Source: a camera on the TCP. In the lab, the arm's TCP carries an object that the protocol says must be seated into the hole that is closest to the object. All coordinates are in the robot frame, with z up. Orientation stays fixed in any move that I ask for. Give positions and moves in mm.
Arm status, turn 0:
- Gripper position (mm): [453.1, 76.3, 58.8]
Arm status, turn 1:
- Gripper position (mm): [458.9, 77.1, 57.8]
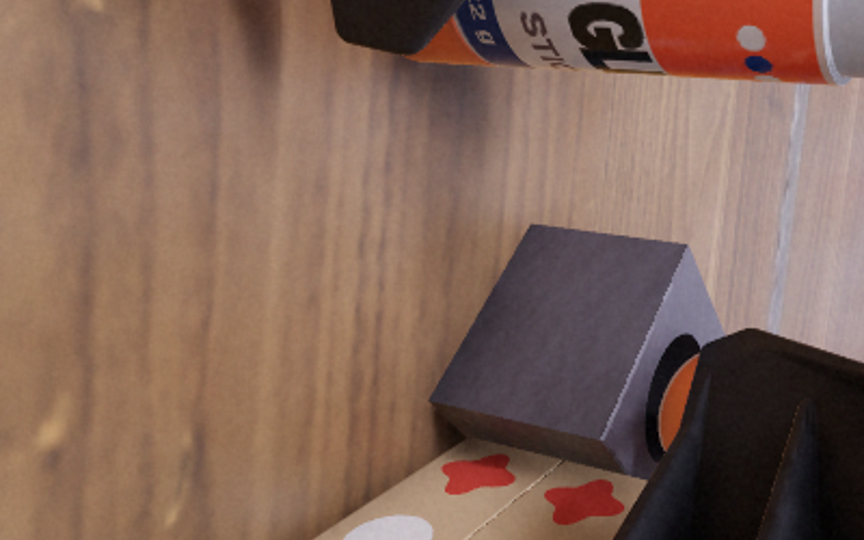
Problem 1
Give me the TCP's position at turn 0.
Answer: [453.1, 76.3, 58.8]

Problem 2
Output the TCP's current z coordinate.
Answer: 57.8

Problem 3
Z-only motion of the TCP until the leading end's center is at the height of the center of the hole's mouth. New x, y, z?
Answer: [458.9, 77.1, 49.5]
